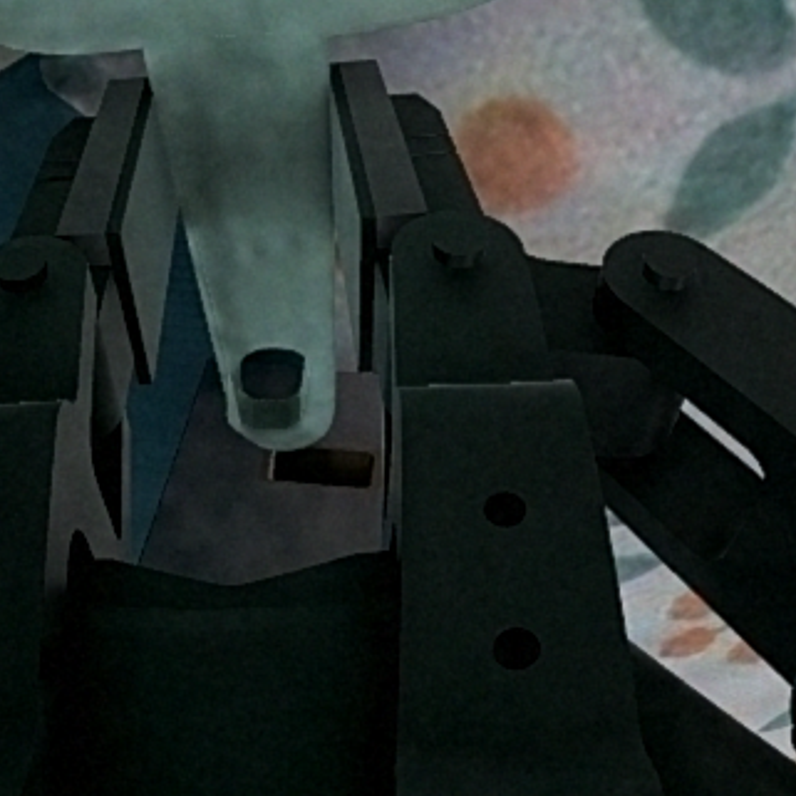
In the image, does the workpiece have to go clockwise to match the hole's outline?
Yes.
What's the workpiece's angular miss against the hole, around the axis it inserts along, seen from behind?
7.5 degrees counterclockwise
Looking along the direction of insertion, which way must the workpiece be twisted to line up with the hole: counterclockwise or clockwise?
clockwise
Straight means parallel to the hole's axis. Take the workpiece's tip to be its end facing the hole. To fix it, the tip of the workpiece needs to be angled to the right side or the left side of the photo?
It needs to be angled to the left side.
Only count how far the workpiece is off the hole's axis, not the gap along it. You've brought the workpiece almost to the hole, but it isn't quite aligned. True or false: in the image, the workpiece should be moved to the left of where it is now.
False
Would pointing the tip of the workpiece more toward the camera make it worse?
No
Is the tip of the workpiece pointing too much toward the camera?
No
